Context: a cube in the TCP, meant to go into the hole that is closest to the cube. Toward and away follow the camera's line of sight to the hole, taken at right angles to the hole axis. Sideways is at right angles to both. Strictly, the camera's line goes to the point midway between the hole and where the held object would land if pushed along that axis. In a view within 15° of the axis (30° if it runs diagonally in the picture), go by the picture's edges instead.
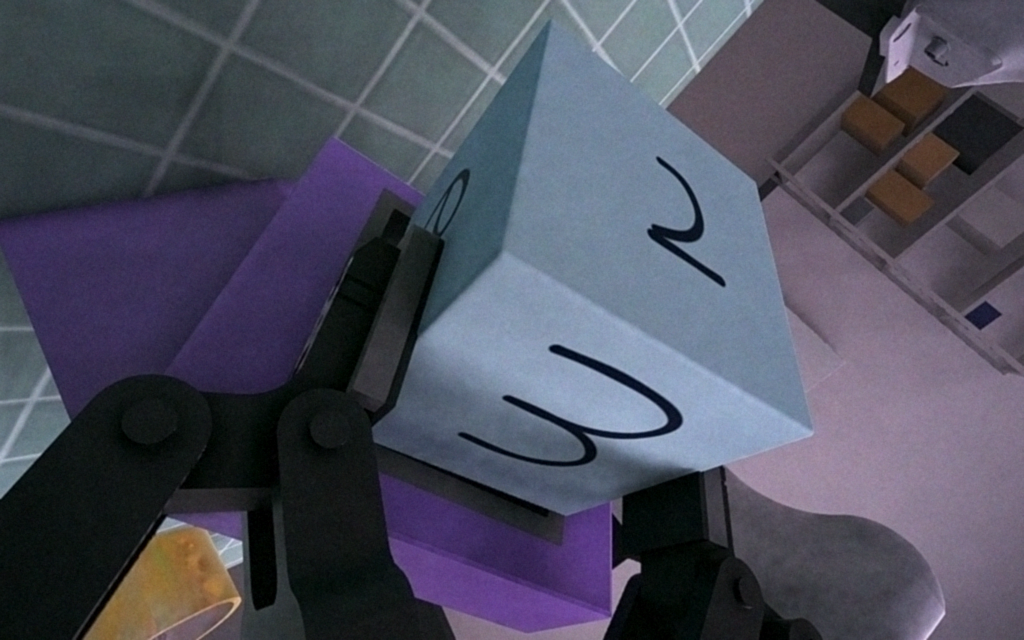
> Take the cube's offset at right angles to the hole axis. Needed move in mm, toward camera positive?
1 mm

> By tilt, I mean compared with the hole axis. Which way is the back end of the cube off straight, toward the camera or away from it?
Toward the camera, by 4°.

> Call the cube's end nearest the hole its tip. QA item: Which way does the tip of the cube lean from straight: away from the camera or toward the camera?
The tip leans 4° away from the camera.

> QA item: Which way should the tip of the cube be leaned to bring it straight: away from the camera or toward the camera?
The tip should be leaned 4° toward the camera.

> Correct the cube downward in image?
No

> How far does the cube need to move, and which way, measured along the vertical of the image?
4 mm toward the top
